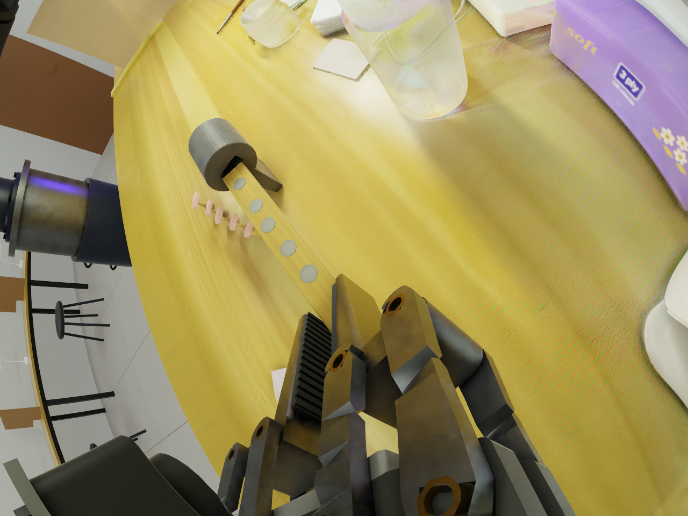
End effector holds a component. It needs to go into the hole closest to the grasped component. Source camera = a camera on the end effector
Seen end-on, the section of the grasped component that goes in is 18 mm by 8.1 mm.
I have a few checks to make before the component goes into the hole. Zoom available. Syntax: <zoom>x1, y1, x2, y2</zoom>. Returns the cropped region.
<zoom>190, 140, 310, 260</zoom>
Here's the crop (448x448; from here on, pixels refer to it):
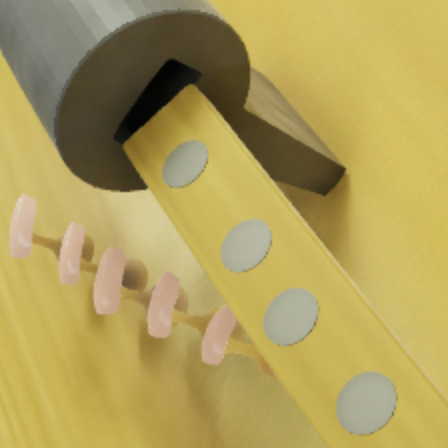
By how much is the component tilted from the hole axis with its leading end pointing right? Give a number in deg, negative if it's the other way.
0
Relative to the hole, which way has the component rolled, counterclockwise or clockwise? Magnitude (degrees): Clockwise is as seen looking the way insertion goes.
clockwise, 16 degrees
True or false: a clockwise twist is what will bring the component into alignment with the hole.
False
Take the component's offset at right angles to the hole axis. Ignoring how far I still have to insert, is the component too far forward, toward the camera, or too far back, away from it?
It's too far back.
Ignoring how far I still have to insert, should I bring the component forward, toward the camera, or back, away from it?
I should bring it forward.
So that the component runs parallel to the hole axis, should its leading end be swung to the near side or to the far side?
near side
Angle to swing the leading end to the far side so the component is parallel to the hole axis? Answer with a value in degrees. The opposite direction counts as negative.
-2
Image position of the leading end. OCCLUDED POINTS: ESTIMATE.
(165, 123)
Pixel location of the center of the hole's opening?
(156, 105)
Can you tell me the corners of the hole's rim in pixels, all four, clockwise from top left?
(168, 56), (203, 73), (145, 152), (109, 138)
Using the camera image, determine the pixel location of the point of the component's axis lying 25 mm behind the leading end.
(218, 196)
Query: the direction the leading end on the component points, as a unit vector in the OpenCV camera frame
[-0.60, -0.69, 0.41]
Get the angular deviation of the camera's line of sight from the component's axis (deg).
40 degrees
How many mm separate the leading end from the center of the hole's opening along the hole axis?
2 mm
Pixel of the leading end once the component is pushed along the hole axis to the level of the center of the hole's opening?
(161, 117)
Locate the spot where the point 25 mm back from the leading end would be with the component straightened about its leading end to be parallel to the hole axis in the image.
(220, 199)
